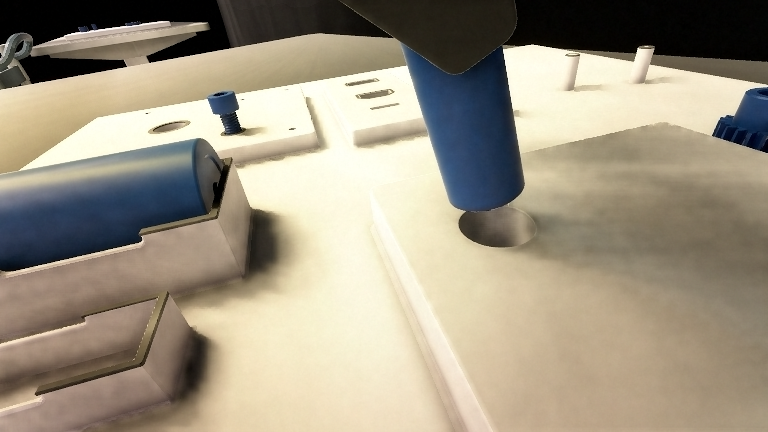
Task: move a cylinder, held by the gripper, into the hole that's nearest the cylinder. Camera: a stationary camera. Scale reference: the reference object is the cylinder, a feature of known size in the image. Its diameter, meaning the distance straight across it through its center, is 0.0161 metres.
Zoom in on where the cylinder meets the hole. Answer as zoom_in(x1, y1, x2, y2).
zoom_in(330, 20, 630, 320)
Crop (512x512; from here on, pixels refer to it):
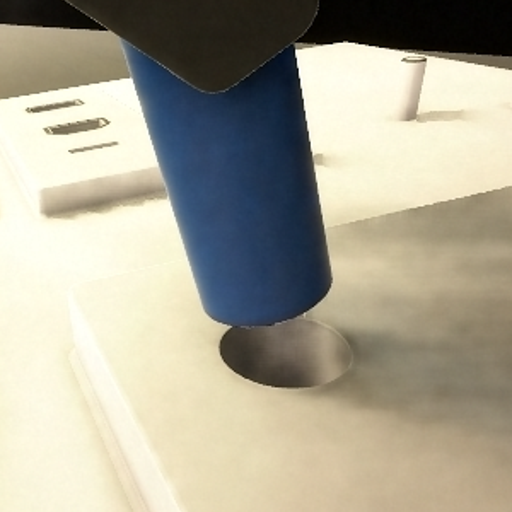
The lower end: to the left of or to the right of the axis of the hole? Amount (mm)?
left, 2.9 mm
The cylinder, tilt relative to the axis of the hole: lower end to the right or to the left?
right
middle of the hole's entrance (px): (283, 347)
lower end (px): (265, 291)
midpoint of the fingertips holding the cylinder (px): (226, 43)
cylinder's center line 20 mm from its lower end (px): (229, 141)
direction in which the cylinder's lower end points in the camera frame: [0.35, 0.78, 0.52]
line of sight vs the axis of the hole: 55°
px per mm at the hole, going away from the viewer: 4.3
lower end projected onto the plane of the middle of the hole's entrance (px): (261, 349)
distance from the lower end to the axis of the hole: 3.0 mm
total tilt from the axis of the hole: 14°
